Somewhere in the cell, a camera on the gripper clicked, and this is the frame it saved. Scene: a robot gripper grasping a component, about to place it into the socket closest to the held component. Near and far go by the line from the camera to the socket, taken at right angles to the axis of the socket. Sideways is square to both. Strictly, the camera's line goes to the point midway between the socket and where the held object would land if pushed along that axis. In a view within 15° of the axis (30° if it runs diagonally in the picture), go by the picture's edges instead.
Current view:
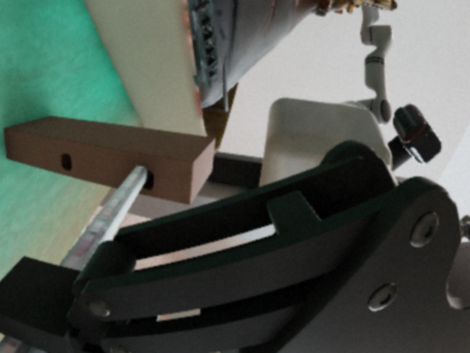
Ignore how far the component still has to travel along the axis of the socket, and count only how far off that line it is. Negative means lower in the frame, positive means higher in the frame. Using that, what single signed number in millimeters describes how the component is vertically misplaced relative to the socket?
+4 mm
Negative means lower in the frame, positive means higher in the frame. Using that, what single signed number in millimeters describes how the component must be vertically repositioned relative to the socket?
-4 mm
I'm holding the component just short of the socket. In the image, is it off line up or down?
up
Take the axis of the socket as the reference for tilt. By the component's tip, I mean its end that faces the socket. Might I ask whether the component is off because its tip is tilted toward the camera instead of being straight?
No
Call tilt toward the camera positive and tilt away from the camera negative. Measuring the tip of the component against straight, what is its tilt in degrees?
-11°
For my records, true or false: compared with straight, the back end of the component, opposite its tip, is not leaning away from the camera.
True
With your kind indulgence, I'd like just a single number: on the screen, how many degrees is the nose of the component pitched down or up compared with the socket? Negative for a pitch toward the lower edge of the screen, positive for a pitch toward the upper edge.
+7°
